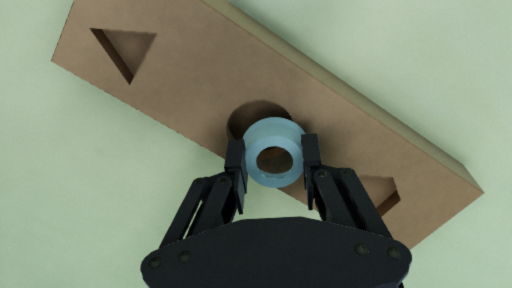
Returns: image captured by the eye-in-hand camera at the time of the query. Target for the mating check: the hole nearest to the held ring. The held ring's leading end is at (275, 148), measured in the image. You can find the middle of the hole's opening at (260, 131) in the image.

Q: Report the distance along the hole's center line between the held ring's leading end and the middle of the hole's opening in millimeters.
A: 6.9 mm
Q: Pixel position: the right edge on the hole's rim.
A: (294, 132)
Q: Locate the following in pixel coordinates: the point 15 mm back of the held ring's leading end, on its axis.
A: (274, 162)
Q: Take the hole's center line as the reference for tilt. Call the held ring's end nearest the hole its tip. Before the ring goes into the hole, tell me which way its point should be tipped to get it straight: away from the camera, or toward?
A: Toward
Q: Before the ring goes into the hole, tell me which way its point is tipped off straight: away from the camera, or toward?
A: Away
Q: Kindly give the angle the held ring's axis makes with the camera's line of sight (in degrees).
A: 27°
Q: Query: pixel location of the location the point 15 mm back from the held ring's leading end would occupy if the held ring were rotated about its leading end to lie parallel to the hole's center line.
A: (275, 164)
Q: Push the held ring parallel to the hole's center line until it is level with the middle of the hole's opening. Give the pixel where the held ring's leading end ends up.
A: (275, 141)
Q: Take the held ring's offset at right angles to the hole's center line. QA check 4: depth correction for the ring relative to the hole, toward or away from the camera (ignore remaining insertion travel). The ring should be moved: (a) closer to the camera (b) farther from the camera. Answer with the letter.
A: a
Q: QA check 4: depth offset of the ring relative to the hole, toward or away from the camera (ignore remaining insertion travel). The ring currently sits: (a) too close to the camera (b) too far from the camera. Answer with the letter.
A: b
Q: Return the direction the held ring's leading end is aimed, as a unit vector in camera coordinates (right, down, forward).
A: [0.06, -0.44, 0.90]
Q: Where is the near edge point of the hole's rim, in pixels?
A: (260, 100)
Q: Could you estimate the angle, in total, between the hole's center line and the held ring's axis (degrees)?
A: 5°
